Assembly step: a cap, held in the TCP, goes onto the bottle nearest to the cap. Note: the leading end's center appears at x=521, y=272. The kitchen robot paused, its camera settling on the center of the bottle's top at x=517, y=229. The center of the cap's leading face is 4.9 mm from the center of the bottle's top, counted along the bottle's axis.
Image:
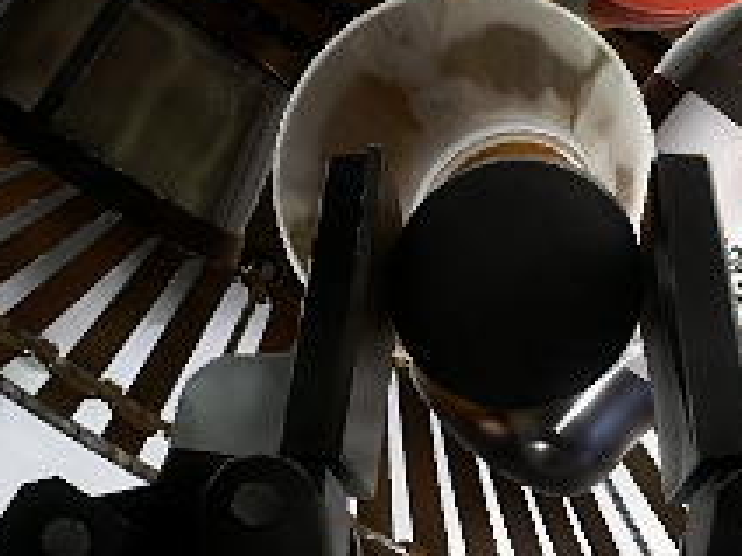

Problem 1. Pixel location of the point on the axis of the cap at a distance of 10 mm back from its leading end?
x=518, y=282

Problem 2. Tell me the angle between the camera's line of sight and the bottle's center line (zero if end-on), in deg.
14 deg

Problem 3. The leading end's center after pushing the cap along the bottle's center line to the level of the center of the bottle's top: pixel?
x=514, y=264

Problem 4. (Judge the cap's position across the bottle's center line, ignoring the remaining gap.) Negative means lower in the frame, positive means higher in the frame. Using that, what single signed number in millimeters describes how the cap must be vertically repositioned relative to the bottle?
+5 mm

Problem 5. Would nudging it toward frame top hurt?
No

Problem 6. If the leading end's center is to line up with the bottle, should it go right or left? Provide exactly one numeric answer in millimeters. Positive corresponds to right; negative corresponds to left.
0

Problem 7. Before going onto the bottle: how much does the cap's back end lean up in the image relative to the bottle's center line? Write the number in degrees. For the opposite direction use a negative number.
+4

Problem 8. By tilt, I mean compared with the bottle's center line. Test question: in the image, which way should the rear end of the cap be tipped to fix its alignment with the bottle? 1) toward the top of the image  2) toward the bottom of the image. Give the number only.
2

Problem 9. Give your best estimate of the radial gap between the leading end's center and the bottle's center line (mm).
5 mm
